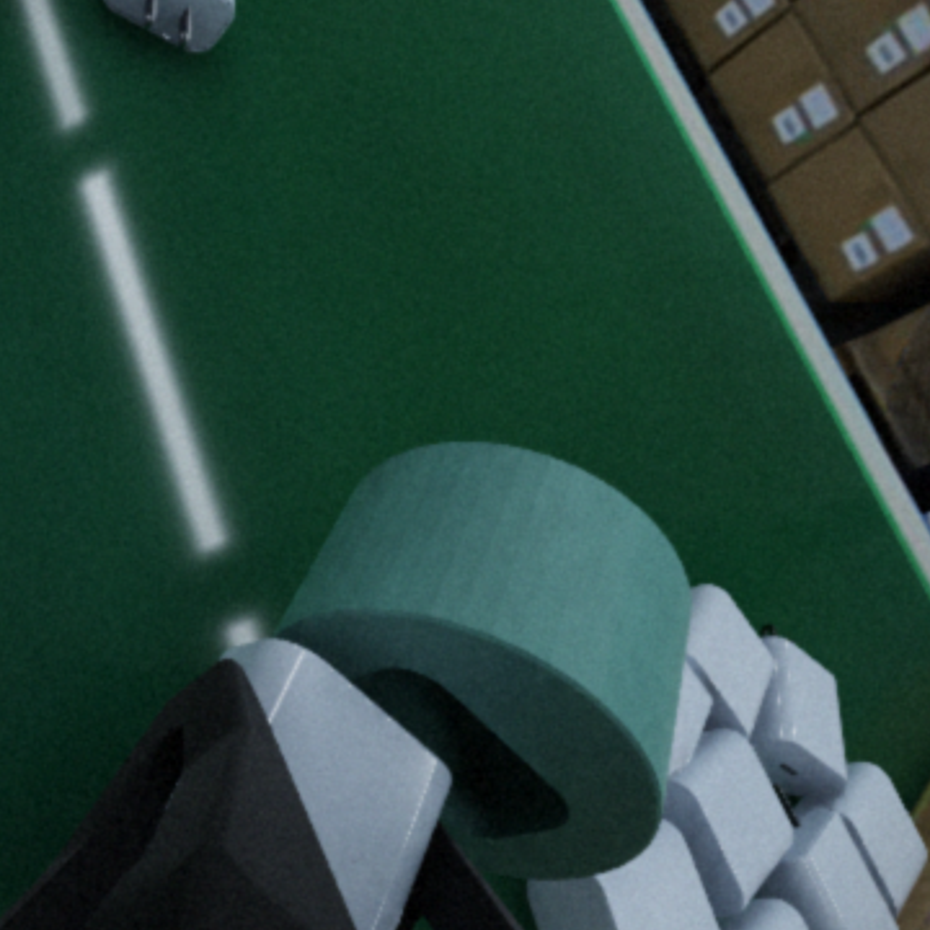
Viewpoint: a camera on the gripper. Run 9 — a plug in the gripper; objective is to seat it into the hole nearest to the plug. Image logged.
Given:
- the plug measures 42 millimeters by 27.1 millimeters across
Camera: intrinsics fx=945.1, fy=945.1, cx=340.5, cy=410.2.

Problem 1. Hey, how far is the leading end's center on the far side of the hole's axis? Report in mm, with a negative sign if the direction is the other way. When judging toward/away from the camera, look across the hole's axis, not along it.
-5.1
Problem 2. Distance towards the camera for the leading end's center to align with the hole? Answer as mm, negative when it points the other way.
-5.1
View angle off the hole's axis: 60°
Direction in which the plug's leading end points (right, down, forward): [0.42, -0.67, 0.61]
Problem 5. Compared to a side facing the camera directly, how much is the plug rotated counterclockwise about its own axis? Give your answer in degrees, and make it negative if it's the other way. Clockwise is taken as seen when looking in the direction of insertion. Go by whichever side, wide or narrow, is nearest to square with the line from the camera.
-29
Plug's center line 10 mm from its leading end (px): [311, 768]
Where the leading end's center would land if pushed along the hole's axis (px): [345, 695]
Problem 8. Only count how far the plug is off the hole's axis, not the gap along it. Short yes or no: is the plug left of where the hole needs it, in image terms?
Yes
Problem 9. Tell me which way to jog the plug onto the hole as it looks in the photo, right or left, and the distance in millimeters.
Right, 19.3 millimeters
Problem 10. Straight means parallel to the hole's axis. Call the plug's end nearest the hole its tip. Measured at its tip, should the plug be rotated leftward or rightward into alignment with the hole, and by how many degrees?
Leftward, 2°
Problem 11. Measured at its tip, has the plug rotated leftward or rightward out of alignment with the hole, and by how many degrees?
Rightward, 2°
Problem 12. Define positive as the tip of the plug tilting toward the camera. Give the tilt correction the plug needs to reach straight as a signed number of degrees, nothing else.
-8
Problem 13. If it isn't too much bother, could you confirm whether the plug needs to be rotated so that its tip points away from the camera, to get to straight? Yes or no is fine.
Yes
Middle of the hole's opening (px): [443, 758]
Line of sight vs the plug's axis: 68°
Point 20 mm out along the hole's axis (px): [405, 866]
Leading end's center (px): [336, 715]
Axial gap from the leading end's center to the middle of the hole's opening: 4.0 mm
